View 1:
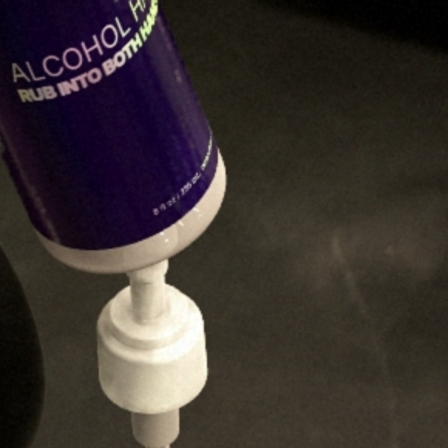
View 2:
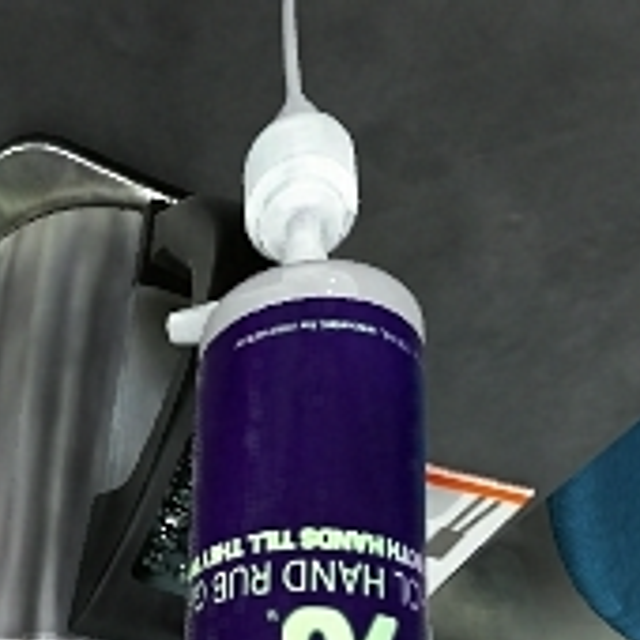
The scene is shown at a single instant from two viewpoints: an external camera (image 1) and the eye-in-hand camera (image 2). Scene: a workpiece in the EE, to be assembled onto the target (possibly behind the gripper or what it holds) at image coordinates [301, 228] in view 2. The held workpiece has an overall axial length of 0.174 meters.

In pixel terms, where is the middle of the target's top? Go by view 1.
(148, 308)

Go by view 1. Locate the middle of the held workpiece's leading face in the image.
(135, 210)

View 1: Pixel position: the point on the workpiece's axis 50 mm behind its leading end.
(70, 56)

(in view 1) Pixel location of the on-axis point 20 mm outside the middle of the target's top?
(145, 251)

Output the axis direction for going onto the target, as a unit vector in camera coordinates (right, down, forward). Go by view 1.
[0.04, 0.70, 0.71]

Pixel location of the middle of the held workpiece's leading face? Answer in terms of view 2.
(307, 329)

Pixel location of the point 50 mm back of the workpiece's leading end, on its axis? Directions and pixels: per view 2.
(304, 539)

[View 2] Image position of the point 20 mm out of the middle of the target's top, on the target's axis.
(305, 281)

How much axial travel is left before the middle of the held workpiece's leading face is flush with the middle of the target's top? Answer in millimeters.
34.1 mm

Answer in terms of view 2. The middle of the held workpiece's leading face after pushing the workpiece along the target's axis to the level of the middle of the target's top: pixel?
(301, 234)

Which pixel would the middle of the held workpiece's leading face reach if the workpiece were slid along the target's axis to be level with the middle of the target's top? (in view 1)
(142, 308)

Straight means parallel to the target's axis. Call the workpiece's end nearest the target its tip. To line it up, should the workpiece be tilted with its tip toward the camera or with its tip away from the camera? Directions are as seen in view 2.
Tilt it 14° with its tip away from the camera.

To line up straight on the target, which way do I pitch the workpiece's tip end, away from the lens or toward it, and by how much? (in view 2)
Away from the lens, 14°

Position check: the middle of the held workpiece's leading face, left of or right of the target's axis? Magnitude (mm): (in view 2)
left, 0.1 mm

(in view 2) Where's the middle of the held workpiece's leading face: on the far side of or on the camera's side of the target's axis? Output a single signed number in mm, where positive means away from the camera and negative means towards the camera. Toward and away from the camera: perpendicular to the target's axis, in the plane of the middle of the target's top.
1.6

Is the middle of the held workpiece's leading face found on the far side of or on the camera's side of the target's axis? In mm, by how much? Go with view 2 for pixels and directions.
far side, 1.6 mm
